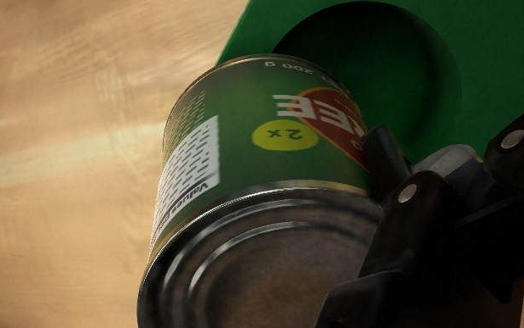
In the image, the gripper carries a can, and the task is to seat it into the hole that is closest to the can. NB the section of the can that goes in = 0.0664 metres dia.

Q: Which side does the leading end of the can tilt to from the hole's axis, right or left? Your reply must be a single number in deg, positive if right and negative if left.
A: 0
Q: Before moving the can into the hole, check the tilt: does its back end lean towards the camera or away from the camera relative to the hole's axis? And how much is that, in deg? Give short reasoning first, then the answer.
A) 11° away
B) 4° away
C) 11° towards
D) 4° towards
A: If it were straight, the can would be seen about 18° from end-on
It's seen about 29° from end-on
Its back end leans 29 - 18 = 11° away from the camera, so its leading end points towards the camera
Final answer: A
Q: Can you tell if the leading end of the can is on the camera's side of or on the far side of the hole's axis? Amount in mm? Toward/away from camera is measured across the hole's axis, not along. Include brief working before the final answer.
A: Leading end at (264, 149), hole at (358, 108)
Gap along the axis ≈ 8.0 mm
Pushed straight in, it lands at (264, 142)
Its miss has a component of 3.9 px away from the camera
Scale that way ≈ 2.84 px/mm
Offset = 3.9 / 2.84 = 1.4 mm
Final answer: 1.4 mm to the far side
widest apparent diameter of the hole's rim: 211 px
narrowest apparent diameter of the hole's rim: 198 px
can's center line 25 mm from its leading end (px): (271, 190)
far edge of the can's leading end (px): (293, 225)
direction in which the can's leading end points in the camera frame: [-0.08, -0.51, 0.85]
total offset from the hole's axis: 33.7 mm
